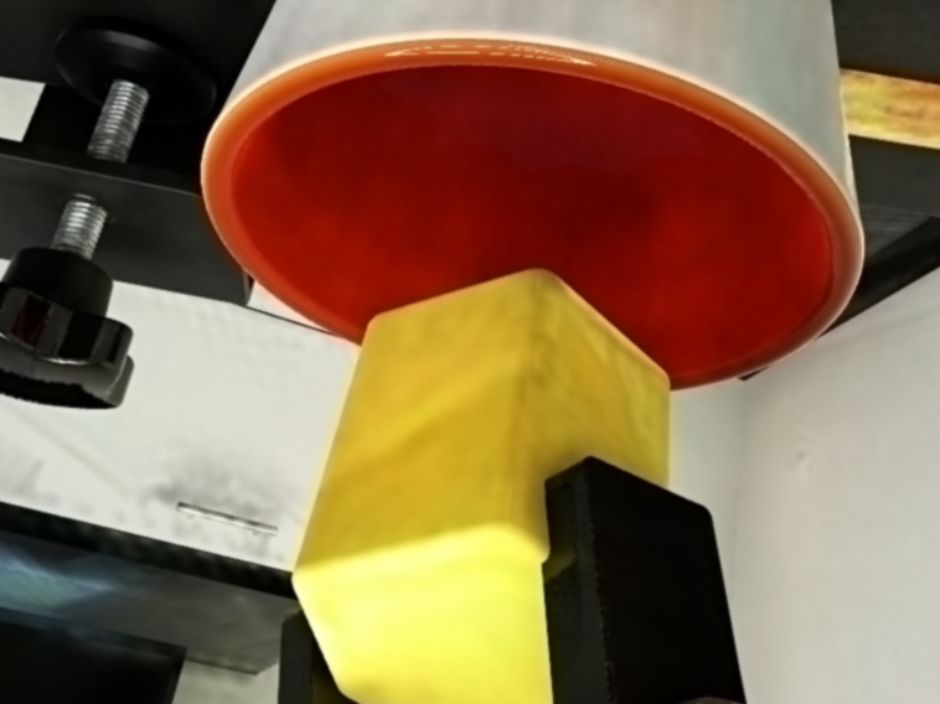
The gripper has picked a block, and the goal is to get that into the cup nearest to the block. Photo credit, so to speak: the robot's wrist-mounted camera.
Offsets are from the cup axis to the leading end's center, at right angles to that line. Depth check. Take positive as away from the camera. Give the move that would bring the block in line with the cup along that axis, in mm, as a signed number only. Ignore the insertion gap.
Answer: -4

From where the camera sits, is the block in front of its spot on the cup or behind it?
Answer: behind

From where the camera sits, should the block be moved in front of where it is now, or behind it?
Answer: in front

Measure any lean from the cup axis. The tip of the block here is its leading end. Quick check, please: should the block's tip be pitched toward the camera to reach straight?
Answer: Yes

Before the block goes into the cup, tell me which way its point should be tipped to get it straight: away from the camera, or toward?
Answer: Toward

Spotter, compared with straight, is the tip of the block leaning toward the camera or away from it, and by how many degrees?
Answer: Away from the camera, 19.9°
